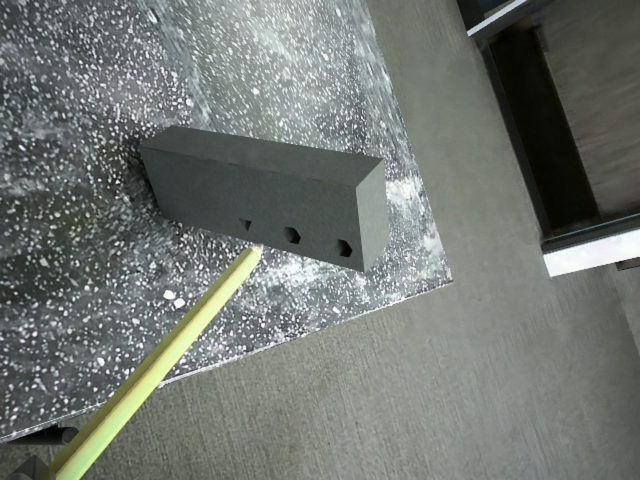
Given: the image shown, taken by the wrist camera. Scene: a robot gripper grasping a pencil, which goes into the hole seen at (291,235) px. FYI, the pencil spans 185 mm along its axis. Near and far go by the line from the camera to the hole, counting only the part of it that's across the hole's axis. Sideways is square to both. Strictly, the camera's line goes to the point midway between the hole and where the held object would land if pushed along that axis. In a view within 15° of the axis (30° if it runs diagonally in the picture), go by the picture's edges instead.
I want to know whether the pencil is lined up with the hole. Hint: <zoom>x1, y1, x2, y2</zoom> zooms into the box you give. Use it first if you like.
<zoom>200, 170, 330, 300</zoom>
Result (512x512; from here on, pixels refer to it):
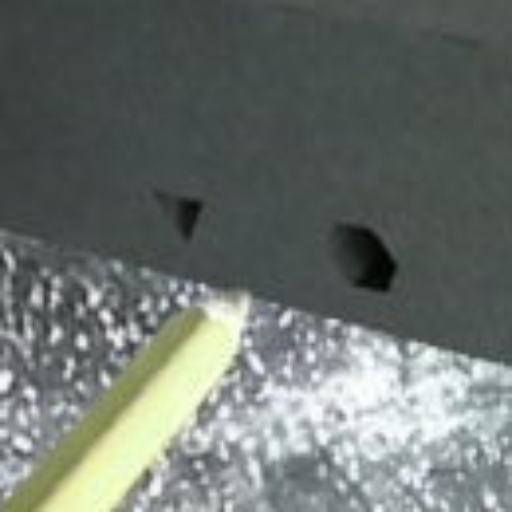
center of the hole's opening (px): (361, 257)
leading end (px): (242, 293)
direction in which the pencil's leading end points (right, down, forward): [0.32, -0.46, 0.83]
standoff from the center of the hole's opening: 22 mm
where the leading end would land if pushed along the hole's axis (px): (353, 186)
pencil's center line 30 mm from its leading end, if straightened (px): (68, 460)

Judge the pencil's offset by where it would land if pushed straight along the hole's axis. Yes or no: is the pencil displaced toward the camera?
Yes

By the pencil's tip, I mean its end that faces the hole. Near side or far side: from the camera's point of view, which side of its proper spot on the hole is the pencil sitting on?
Near side

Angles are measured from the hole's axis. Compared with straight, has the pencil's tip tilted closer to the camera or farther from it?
Farther from the camera.

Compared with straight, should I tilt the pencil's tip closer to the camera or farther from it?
Closer to the camera.
